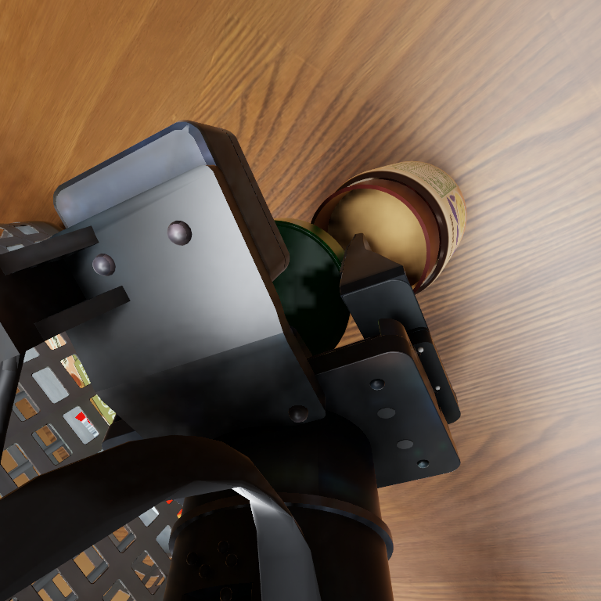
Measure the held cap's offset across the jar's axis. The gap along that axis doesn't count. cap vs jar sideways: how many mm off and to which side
28 mm, left
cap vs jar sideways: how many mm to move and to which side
28 mm, right
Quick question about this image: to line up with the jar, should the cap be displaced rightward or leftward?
It should be displaced rightward.
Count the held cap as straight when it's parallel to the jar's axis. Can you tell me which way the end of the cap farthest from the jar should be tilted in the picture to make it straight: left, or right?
Left
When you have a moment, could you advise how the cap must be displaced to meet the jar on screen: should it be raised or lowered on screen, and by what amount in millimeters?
Raised, 17 mm
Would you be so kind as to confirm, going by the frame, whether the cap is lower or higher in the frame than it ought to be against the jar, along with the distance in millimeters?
Lower, 17 mm
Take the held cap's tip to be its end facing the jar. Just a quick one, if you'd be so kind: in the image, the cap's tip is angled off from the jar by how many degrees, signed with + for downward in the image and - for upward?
+11°
